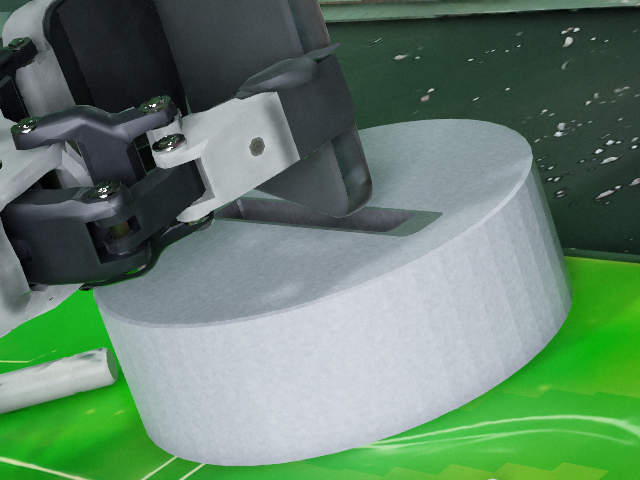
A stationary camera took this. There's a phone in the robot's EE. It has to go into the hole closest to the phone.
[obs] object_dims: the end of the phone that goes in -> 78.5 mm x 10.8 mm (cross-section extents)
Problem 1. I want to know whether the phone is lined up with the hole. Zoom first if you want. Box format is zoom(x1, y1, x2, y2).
zoom(160, 0, 540, 380)
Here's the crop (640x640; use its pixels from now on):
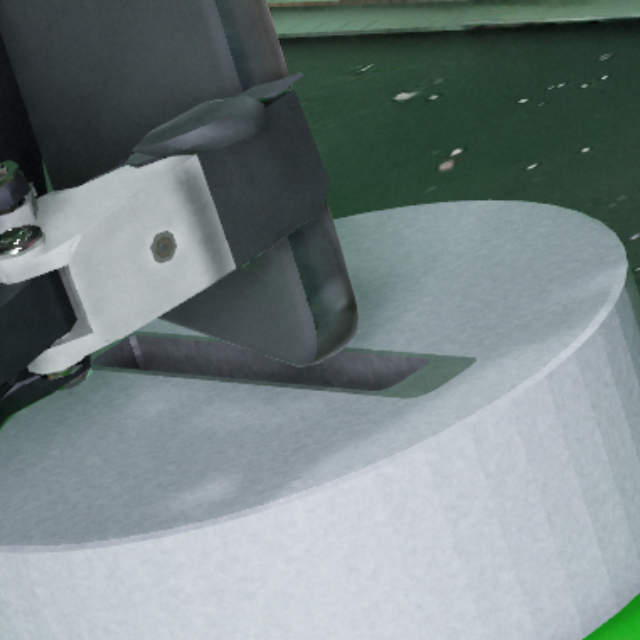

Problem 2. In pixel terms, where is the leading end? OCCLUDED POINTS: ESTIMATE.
[226, 327]

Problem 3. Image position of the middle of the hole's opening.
[252, 361]

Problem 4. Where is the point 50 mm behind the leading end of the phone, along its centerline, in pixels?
[141, 64]

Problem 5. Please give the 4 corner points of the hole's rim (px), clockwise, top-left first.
[84, 364], [132, 334], [435, 358], [385, 392]

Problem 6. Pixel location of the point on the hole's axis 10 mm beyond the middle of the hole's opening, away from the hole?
[234, 309]

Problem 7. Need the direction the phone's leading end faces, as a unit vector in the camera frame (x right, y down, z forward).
[0.28, 0.87, 0.40]

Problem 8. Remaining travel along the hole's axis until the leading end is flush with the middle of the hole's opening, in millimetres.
6 mm

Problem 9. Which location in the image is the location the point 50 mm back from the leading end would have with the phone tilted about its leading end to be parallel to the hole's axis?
[133, 61]

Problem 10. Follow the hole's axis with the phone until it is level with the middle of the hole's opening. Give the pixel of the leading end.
[237, 359]

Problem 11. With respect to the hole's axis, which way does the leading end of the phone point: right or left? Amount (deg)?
left, 1.2°

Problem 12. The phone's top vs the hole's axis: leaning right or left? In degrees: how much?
right, 1.2°

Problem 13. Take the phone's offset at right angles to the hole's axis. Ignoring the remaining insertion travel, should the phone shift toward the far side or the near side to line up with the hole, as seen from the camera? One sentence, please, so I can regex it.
It should shift toward the near side.

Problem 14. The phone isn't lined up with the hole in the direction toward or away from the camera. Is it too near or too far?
Too far

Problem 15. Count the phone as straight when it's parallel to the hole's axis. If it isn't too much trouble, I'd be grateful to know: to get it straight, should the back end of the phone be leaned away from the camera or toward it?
Away

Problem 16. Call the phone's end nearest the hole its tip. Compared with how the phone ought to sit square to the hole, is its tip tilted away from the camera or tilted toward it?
Away from the camera

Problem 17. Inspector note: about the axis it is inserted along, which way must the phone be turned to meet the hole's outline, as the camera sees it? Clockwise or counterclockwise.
counterclockwise
